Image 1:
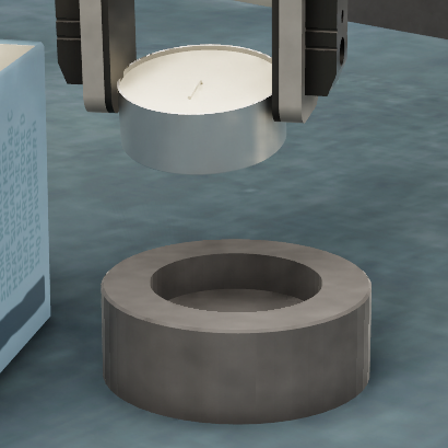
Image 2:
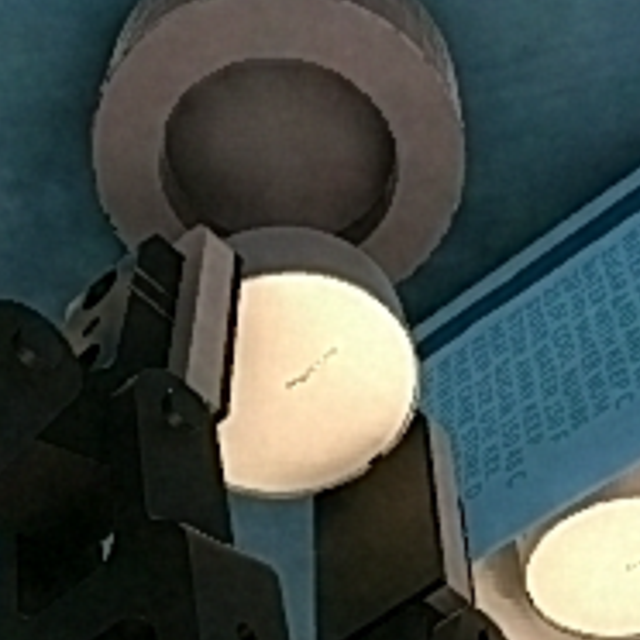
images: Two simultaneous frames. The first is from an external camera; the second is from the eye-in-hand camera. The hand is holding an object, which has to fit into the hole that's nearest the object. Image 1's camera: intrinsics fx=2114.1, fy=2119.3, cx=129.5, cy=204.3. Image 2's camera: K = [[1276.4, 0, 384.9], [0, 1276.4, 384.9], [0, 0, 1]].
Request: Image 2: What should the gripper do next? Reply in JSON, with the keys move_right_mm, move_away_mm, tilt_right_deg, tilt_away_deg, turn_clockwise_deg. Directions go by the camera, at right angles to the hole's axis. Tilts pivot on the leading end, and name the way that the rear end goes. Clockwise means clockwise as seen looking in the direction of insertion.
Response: {"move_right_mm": -2.3, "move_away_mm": -11.3, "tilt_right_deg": -7, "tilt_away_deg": 8, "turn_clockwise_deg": 0}
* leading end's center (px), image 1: (203, 138)
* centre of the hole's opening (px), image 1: (235, 281)
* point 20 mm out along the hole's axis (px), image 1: (236, 198)
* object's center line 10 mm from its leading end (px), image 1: (201, 98)
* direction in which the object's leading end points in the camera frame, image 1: [0.06, 0.88, 0.46]
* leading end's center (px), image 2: (279, 339)
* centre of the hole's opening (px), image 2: (278, 169)
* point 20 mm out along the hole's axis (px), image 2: (273, 233)
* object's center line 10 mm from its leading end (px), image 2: (285, 372)
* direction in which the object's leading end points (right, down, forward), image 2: [-0.16, -0.52, 0.84]
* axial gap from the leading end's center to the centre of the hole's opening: 31.7 mm
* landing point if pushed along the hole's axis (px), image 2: (287, 229)
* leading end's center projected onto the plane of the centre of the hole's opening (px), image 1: (204, 268)
